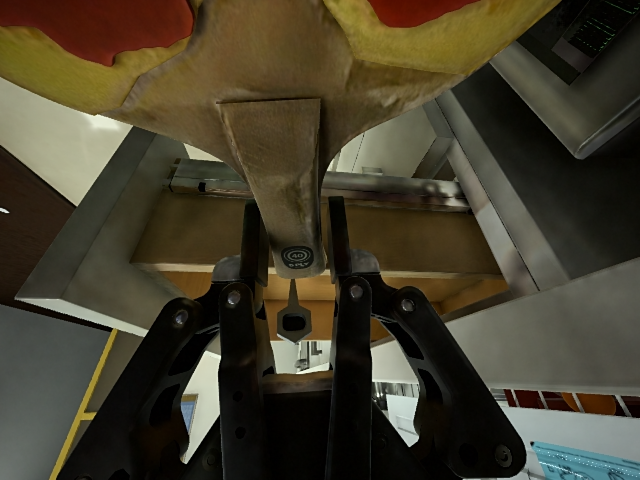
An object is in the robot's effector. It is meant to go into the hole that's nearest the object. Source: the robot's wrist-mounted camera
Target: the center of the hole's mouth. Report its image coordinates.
(294, 321)
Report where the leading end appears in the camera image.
(301, 261)
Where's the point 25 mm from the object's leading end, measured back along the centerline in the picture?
(298, 242)
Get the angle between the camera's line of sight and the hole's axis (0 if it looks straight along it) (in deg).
11.2
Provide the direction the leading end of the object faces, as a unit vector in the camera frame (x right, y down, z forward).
[-0.01, 0.52, 0.86]
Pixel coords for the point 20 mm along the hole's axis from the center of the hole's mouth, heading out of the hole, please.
(294, 318)
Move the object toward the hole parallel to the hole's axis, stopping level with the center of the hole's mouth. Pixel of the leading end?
(295, 324)
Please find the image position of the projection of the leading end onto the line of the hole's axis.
(297, 255)
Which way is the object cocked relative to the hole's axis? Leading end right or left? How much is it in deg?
5.7° right
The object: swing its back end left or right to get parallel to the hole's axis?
Right
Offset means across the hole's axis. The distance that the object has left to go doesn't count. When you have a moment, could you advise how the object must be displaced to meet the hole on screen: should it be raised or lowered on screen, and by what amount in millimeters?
Raised, 4 mm
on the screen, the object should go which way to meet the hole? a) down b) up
b
